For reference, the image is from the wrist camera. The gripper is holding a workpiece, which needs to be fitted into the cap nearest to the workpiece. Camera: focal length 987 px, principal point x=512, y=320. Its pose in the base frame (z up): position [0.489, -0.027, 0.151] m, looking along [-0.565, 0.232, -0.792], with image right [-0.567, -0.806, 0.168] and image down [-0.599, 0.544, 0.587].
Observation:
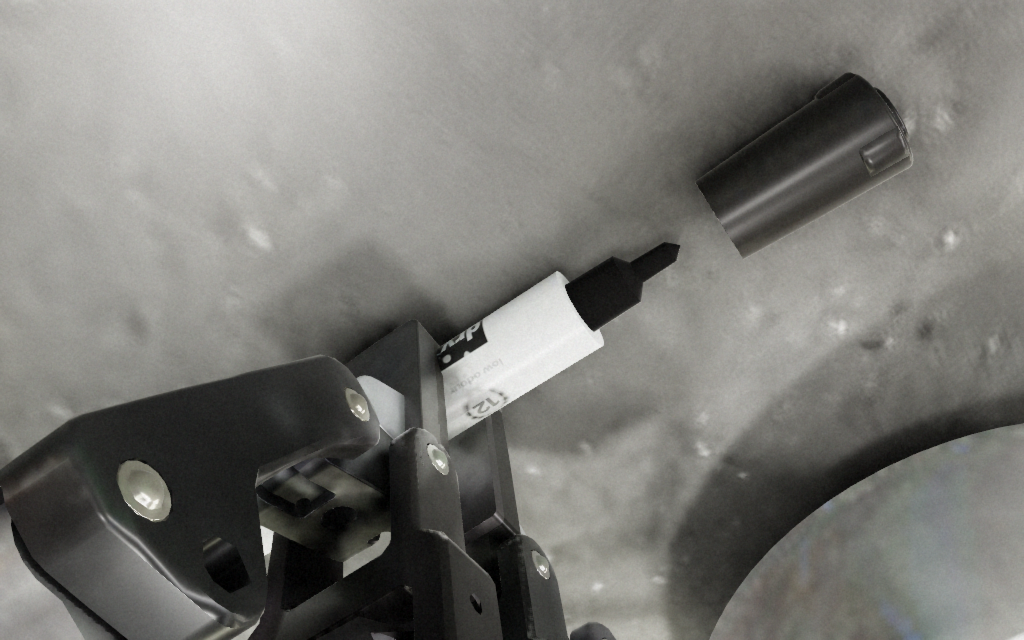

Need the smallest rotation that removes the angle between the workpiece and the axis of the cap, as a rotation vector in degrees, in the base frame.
[-1, 0, 0]
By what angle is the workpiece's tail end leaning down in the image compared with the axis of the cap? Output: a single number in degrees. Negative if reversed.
0.5
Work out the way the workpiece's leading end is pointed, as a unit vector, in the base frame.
[-0.03, -1.00, 0.00]
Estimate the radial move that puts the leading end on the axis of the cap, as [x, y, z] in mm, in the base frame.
[-0.9, 0.0, -1.4]
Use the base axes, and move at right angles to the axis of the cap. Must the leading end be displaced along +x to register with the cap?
no
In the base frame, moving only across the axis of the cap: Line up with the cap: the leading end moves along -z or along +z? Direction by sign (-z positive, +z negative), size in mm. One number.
1
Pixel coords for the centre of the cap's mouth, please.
x=719, y=220
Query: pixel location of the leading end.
x=680, y=245
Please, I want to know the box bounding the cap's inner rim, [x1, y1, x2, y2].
[702, 194, 735, 246]
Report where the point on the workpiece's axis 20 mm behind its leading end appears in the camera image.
x=584, y=305
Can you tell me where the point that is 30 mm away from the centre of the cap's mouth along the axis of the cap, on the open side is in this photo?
x=575, y=309
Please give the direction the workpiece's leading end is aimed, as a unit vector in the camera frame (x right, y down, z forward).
[0.82, -0.52, -0.21]
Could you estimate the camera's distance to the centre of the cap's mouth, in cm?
17.8 cm
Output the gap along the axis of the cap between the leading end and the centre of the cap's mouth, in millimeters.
8
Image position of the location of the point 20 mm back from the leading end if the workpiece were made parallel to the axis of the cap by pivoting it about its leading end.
x=584, y=304
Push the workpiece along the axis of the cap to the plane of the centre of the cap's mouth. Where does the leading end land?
x=719, y=221
